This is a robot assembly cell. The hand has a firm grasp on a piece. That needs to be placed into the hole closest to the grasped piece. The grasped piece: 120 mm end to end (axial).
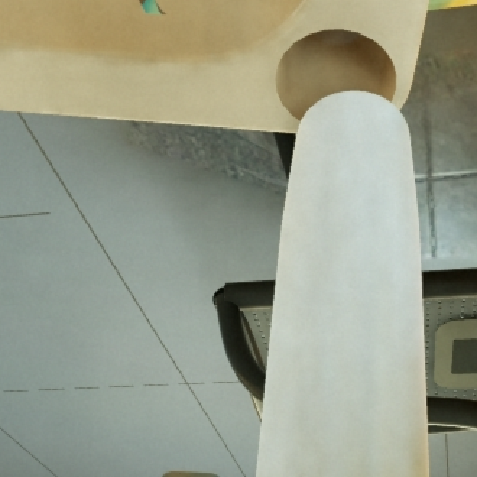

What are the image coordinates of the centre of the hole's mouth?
(335, 82)

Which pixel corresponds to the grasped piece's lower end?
(352, 139)

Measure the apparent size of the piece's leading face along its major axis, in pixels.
113 px

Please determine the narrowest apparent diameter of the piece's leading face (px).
97 px

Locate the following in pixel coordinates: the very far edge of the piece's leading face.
(350, 185)

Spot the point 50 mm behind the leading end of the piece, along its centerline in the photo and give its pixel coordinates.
(342, 456)

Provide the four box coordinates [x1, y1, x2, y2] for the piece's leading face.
[296, 88, 409, 185]

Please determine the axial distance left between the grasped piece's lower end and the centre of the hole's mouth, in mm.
7 mm

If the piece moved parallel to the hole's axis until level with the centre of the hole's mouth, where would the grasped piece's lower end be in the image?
(354, 102)

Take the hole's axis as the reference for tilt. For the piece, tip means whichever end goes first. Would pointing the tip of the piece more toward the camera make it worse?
No

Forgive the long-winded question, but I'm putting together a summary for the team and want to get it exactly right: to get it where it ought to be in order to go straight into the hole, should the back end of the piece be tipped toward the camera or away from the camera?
Away

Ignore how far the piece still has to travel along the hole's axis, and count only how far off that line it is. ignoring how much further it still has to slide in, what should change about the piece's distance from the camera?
make it closer

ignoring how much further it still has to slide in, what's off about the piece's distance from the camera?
it's too far

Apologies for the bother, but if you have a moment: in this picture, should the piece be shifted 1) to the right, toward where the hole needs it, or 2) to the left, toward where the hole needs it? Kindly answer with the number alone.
2

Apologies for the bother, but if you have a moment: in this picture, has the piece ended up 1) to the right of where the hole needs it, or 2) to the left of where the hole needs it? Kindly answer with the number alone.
1
